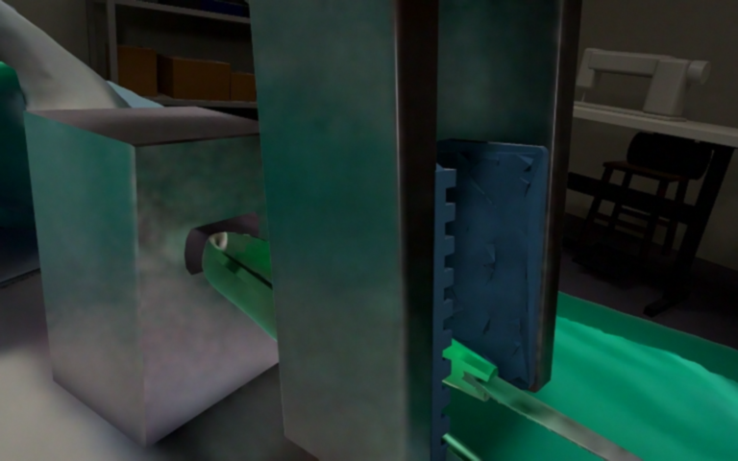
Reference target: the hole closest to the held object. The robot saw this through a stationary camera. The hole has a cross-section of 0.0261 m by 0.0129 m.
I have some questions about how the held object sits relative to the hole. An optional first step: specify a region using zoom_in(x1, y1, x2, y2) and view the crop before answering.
zoom_in(100, 140, 350, 390)
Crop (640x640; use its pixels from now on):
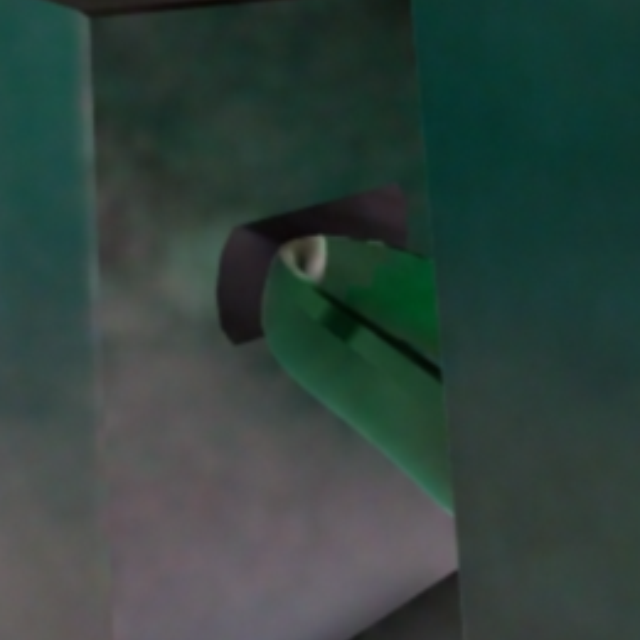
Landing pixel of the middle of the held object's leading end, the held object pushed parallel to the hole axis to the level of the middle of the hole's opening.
(292, 268)
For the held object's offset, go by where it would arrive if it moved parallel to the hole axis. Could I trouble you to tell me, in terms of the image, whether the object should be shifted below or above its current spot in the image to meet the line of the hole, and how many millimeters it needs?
Above, 1.7 mm
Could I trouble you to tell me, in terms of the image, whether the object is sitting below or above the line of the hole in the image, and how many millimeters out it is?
Below, 1.7 mm
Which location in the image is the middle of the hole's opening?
(319, 261)
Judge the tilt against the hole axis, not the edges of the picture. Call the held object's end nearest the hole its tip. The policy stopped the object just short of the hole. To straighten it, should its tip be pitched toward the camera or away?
Its tip should be pitched toward the camera.
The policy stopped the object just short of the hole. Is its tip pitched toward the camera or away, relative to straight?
Its tip is pitched away from the camera.
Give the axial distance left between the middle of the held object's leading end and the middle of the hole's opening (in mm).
2.3 mm
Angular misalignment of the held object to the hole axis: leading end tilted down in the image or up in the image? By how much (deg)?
up, 6°
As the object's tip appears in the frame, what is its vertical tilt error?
Tip tilted up
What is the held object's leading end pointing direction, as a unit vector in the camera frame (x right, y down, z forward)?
[-0.69, -0.30, 0.66]
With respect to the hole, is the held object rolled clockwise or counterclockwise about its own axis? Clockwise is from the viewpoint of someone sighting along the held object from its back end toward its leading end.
clockwise
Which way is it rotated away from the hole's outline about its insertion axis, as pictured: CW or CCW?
CW
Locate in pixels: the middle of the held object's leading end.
(308, 274)
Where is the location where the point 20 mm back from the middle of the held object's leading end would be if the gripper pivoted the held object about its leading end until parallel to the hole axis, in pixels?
(457, 336)
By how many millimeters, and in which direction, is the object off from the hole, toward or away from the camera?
3.1 mm toward the camera
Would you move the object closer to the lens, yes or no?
No
